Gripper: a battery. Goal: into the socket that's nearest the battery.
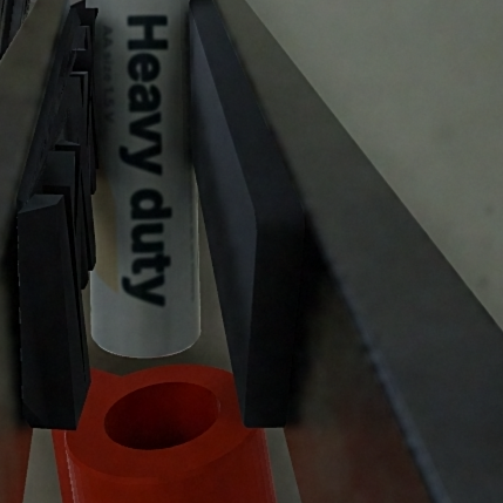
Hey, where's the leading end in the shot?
[146, 337]

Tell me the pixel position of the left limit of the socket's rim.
[103, 424]

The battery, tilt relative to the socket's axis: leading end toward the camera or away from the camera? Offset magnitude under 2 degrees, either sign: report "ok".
ok

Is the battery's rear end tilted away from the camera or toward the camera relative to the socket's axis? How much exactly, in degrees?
Away, 1 degree

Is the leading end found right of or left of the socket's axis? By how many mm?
Left, 0.5 mm

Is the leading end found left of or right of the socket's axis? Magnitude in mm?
Left, 0.5 mm

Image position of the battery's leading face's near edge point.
[149, 362]

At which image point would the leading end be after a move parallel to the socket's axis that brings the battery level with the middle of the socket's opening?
[159, 424]

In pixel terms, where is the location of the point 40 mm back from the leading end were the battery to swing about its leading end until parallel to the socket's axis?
[97, 34]

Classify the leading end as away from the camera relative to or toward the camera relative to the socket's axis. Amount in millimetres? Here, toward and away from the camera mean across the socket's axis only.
Toward, 2.7 mm

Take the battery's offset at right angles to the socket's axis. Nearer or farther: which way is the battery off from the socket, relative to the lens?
Nearer

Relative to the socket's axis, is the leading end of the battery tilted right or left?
Left

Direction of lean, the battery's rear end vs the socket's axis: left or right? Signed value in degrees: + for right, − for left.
+8

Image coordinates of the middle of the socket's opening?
[161, 412]

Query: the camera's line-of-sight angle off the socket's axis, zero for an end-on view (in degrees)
62 degrees

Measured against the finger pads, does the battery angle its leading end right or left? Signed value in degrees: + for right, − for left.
0
